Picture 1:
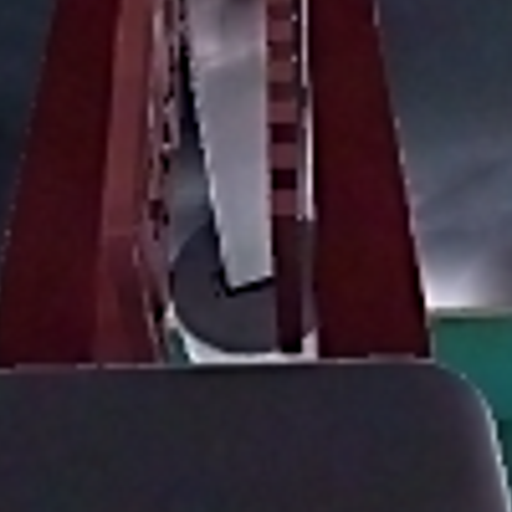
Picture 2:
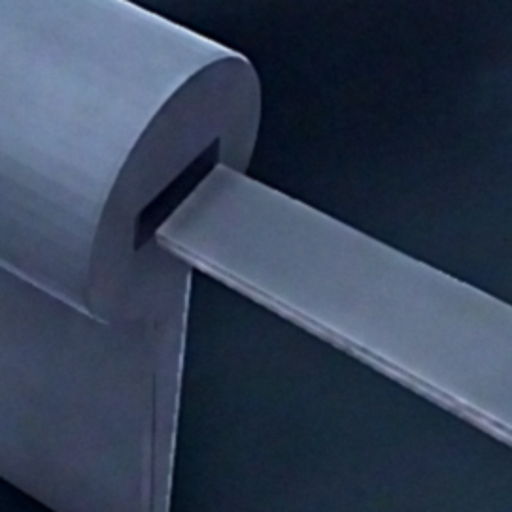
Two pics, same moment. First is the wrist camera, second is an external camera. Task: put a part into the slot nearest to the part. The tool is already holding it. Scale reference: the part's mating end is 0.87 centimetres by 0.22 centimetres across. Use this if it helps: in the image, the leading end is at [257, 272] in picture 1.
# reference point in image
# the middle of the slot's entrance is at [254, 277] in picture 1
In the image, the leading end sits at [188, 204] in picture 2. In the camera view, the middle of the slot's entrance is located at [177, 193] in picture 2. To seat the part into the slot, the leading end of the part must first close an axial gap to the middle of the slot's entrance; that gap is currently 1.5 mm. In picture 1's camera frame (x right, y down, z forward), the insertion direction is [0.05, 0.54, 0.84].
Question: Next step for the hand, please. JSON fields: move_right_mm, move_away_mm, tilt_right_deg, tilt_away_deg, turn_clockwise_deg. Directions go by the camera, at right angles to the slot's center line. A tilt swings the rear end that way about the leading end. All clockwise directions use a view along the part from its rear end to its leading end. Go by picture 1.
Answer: {"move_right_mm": -0.5, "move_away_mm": 0.2, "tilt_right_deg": -4, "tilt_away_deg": 3, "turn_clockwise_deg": 11}

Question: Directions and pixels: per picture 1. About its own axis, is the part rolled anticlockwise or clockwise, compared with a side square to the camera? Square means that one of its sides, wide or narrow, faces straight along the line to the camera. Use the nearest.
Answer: Anticlockwise
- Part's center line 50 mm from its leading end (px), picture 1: [236, 43]
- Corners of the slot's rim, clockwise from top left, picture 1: [215, 273], [289, 258], [294, 282], [219, 297]
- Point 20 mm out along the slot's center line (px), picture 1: [235, 196]
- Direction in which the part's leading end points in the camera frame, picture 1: [-0.03, 0.51, 0.86]
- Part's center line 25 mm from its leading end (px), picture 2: [459, 350]
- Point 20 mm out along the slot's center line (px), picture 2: [395, 306]
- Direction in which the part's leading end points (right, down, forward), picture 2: [-0.71, -0.48, 0.52]
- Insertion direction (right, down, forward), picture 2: [-0.76, -0.47, 0.45]
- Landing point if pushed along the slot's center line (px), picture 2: [173, 196]
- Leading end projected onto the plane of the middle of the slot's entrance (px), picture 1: [259, 278]
